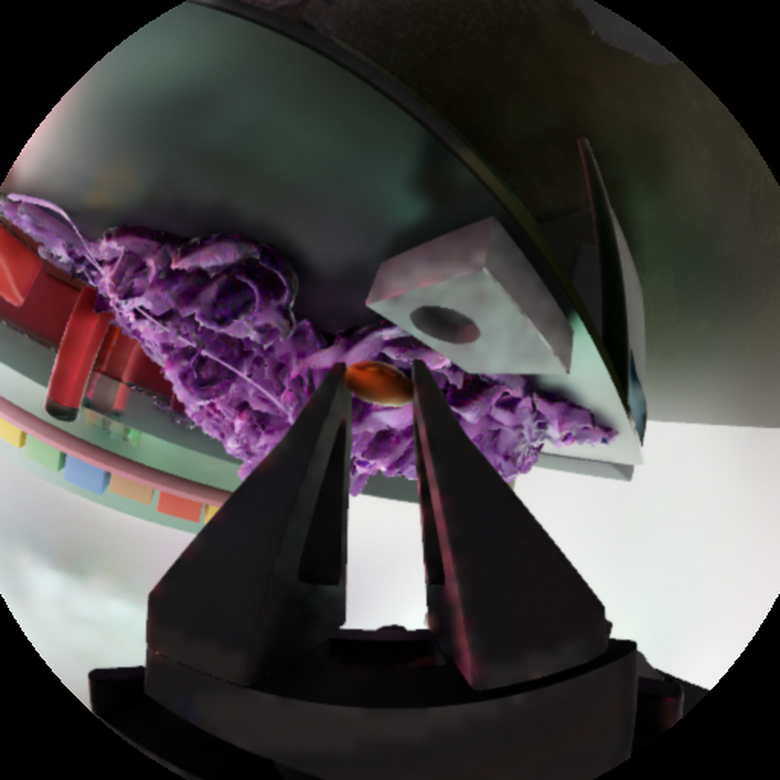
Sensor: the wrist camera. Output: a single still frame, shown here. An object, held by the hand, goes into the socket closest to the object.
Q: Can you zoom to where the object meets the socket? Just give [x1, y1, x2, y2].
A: [270, 220, 520, 470]
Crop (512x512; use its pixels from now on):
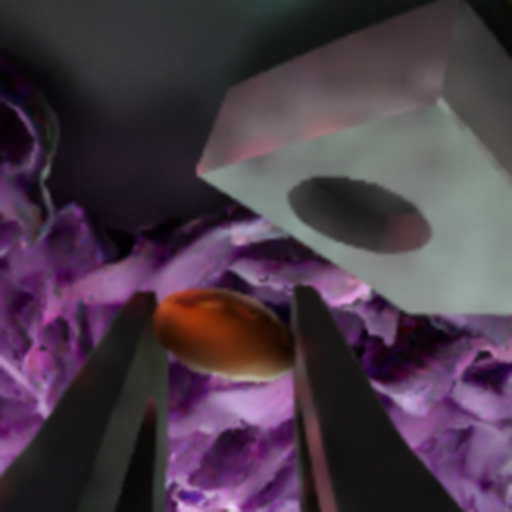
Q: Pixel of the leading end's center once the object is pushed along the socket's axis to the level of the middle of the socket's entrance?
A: [270, 194]
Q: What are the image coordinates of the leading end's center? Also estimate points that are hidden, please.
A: [237, 294]
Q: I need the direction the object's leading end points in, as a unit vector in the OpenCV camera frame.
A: [0.26, -0.94, 0.22]
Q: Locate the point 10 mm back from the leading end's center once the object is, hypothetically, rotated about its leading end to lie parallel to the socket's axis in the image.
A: [216, 359]
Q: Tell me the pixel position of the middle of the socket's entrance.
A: [359, 218]
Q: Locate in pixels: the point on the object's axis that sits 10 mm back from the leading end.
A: [218, 360]
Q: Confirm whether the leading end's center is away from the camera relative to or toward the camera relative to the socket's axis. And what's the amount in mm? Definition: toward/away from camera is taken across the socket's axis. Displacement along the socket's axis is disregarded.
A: away, 0.7 mm
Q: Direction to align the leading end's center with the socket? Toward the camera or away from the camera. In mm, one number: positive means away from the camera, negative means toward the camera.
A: -0.7
